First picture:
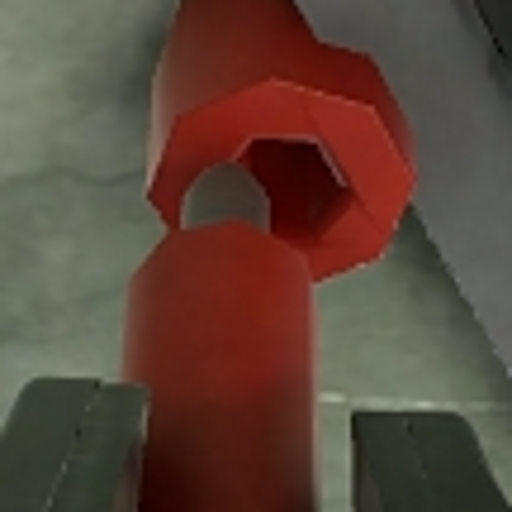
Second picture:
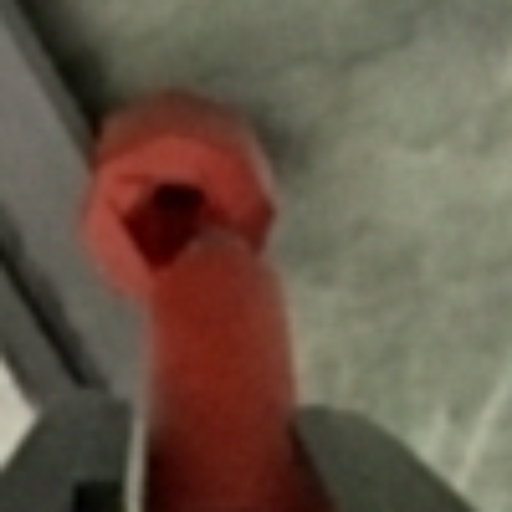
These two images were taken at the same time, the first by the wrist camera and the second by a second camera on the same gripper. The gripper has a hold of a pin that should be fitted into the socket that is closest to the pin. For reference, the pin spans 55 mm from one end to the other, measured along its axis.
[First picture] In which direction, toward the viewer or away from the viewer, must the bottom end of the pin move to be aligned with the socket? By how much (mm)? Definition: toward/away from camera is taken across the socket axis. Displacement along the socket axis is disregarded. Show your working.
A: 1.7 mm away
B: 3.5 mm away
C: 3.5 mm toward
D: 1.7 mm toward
The first picture: leading end at [226, 181], socket at [280, 191]
The second picture: leading end at [217, 244], socket at [178, 224]
Let g be the gap along the axis, d the offset away from the first picture's camera, and s the offset to the right in the first picture
s ≈ -3.8 mm
In the first picture it looks -0.7 mm out along the axis: 0.62 g + 0.79 d + 0.01 s = -0.7
In the second picture it looks 1.9 mm out along the axis: 0.36 g - 0.93 d + 0.02 s = 1.9
Solving: g = 1.1 mm, d = -1.7 mm
Final answer: A

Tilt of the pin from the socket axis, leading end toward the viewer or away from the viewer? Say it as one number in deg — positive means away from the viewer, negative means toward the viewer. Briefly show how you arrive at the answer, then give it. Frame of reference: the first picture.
If it were straight, the pin would be seen about 38° from end-on
It's seen about 35° from end-on
Its back end leans 38 - 35 = 3° toward the viewer, so its leading end points away from the viewer
Final answer: +3

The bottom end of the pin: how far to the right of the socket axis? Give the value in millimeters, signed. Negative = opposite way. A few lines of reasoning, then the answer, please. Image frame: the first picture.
Leading end at [226, 181], socket at [280, 191]
Gap along the axis ≈ 1.2 mm
Pushed straight in, it lands at [227, 171]
Its miss has a component of 53.6 px to the left
Scale that way ≈ 14.04 px/mm
Offset = 53.6 / 14.04 = 3.8 mm
Final answer: -3.8
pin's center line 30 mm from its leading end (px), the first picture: [218, 465]
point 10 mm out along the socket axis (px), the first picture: [280, 283]
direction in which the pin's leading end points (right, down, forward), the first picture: [0.03, -0.67, 0.74]
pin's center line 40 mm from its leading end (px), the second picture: [227, 467]
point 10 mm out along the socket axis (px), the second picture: [177, 263]
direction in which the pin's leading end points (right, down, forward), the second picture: [0.03, -0.29, 0.96]
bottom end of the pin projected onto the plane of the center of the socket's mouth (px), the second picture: [217, 240]

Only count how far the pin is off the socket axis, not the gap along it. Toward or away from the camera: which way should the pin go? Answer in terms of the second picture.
Toward the camera
